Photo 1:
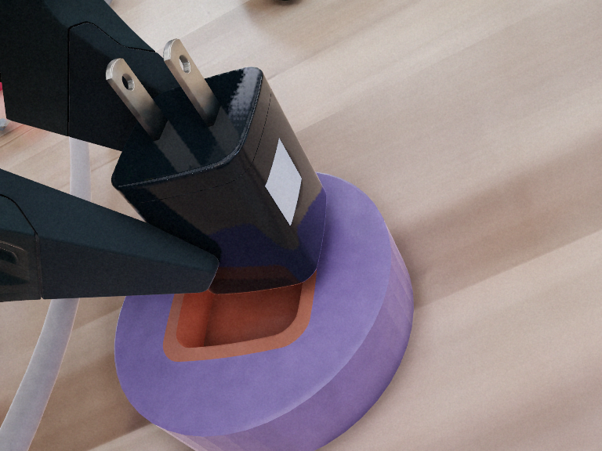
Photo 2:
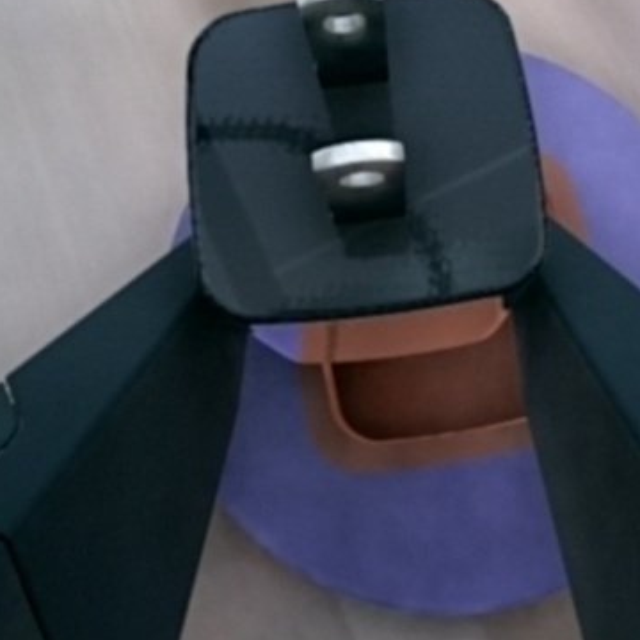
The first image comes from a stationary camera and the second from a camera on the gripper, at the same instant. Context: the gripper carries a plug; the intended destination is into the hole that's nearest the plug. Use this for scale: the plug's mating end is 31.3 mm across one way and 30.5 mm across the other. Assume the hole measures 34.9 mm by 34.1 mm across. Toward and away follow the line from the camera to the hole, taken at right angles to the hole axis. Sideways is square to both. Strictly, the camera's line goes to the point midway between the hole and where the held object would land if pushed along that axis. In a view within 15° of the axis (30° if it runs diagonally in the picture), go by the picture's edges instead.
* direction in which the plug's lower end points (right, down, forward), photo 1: [0.38, 0.63, 0.68]
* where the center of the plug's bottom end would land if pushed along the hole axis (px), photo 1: (276, 251)
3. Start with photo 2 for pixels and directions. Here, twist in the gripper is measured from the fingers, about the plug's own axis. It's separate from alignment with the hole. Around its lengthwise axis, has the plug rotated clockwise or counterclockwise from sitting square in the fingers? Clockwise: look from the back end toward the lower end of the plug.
counterclockwise
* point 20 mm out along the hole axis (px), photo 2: (451, 277)
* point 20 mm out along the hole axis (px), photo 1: (199, 232)
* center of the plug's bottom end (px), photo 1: (268, 239)
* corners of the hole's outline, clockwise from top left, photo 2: (300, 199), (547, 161), (600, 409), (333, 455)
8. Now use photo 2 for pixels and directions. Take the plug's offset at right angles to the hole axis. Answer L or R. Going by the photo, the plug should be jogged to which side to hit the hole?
R
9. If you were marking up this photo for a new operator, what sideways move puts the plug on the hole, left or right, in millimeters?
Right, 8.7 mm
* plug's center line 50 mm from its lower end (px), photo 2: (352, 91)
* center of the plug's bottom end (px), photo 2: (379, 239)
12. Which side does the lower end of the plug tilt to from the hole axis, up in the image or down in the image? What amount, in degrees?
down, 1 degree
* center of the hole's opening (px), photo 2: (445, 301)
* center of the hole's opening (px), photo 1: (241, 281)
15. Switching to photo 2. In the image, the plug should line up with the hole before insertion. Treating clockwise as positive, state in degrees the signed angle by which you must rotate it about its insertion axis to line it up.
-2°
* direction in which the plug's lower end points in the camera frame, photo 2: [0.00, 0.29, 0.96]
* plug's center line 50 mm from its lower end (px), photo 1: (153, 74)
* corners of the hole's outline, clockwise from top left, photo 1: (199, 240), (309, 215), (297, 334), (168, 352)
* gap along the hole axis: 4.9 mm
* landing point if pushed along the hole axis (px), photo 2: (380, 246)
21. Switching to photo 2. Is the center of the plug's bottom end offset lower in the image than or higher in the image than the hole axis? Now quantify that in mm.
higher, 7.4 mm
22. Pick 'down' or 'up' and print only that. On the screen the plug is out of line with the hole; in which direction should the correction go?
down
